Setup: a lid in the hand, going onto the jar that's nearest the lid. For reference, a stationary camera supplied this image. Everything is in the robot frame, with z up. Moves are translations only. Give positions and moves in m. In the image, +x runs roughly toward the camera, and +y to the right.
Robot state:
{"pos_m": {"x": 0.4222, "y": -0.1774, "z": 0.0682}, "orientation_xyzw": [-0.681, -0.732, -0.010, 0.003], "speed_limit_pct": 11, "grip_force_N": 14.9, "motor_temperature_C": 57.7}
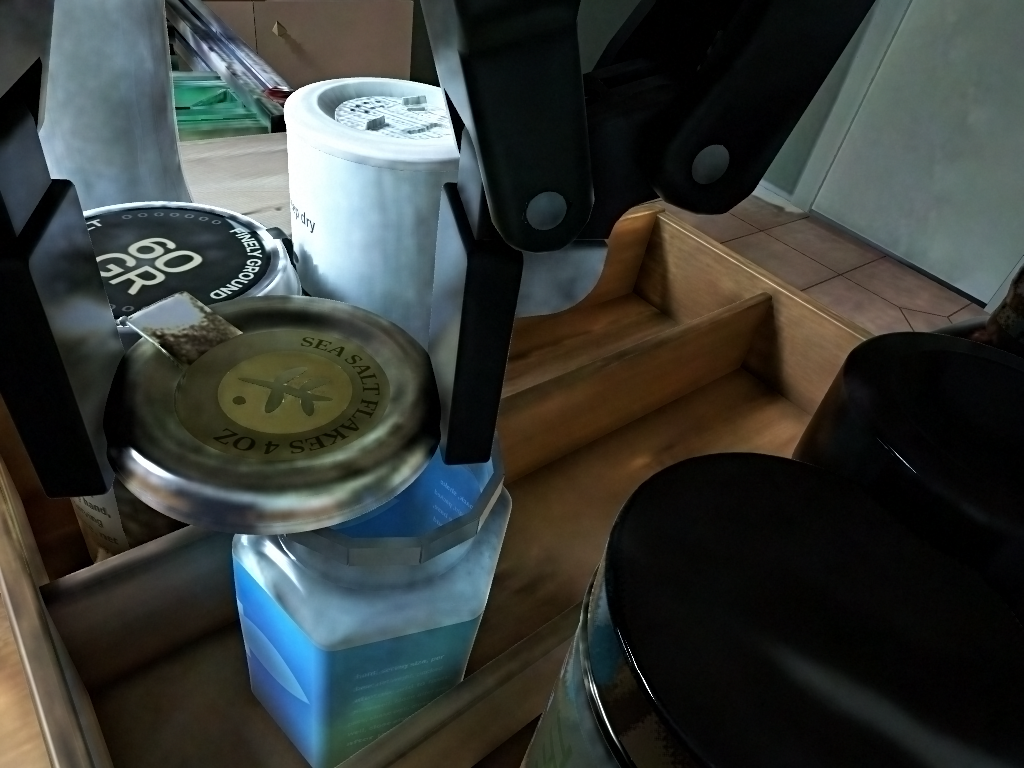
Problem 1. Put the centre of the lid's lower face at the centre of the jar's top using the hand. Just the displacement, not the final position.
{"x": -0.0039, "y": 0.0158, "z": -0.0131}
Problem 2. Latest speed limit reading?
11%
